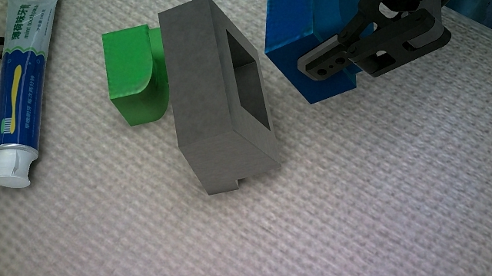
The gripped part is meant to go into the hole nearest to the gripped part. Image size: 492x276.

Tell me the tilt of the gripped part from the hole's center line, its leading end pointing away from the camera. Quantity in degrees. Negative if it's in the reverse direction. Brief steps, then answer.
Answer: If it were straight, the gripped part would be seen about 79° from end-on
It's seen about 68° from end-on
Its rear end leans 79 - 68 = 11° toward the camera, so its leading end points away from the camera
=> 11

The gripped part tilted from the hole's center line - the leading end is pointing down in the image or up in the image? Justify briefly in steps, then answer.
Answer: Leading end at [289, 48]
30 mm back along its center line: [324, 33]
If it were straight, that would be at [327, 35]
The difference has a component of 2.4 px up in the image
At about 1.39 px/mm, that's 2.4 / 1.39 = 1.7 mm
Its rear end leans asin(1.7 / 30) = 3° that way, so its leading end points down in the image
=> Down

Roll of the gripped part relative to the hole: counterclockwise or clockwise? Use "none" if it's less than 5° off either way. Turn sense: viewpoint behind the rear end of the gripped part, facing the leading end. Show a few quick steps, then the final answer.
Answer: Across its leading end, its midline runs from [265, 21] to [310, 73]
Matched to the hole, that would run from [266, 34] to [309, 61]
So it's rolled about 20° clockwise
=> Clockwise
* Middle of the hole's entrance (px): [248, 81]
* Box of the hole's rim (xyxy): [225, 28, 270, 131]
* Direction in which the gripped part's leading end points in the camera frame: [-0.83, 0.30, 0.47]
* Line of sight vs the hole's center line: 75°
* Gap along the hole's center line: 41.6 mm
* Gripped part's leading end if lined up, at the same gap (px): [298, 64]
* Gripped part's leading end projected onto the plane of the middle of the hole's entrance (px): [237, 66]
